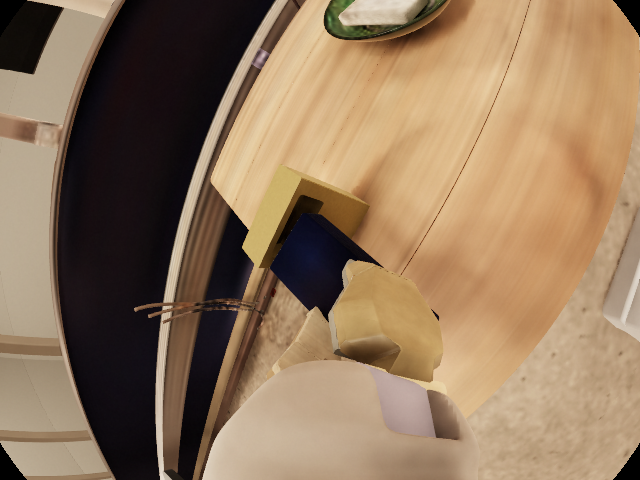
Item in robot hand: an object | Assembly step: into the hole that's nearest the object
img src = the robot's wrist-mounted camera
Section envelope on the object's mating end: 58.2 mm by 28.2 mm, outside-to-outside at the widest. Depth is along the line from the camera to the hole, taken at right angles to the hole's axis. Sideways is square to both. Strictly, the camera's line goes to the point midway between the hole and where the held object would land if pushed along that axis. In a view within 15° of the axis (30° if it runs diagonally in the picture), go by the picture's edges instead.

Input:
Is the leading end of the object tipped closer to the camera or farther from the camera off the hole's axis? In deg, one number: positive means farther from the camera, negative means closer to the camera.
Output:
-14
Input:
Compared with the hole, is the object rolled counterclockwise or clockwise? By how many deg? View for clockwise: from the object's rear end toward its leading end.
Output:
1 deg counterclockwise
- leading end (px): (293, 240)
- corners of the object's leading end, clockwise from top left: (301, 211), (320, 212), (287, 264), (267, 267)
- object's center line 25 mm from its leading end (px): (314, 260)
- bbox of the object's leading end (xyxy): [267, 211, 320, 267]
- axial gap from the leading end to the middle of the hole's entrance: 5.3 mm
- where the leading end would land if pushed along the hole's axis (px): (290, 237)
